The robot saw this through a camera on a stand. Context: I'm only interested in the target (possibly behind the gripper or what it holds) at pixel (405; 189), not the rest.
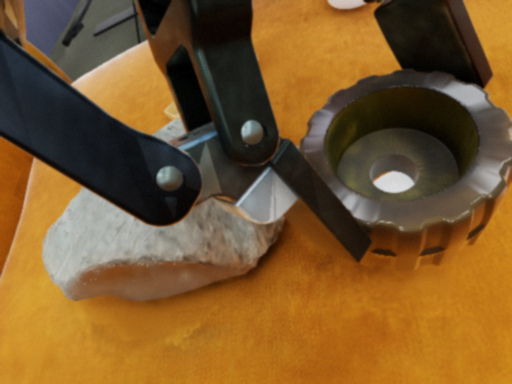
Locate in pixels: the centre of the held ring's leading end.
(392, 190)
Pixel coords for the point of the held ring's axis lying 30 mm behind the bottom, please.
(395, 141)
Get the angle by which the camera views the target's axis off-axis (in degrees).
31.5°
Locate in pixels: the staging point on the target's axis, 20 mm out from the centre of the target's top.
(404, 159)
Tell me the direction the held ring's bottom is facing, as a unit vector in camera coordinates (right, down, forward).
[0.33, 0.47, 0.82]
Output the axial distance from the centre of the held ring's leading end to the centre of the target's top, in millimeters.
7.1 mm
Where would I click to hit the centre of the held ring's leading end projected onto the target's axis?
(404, 180)
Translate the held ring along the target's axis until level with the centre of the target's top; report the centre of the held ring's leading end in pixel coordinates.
(393, 199)
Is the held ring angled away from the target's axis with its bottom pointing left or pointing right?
Left
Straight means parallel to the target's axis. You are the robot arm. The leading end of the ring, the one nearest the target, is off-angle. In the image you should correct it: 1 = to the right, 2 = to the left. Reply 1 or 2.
1
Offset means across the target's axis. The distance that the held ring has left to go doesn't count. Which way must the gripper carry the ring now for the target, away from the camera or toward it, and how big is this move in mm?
Away from the camera, 4.1 mm.
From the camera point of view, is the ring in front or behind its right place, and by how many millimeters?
In front, 4.1 mm
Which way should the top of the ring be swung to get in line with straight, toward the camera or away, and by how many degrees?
Away from the camera, 3.3°
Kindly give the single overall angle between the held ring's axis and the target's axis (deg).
5.0°
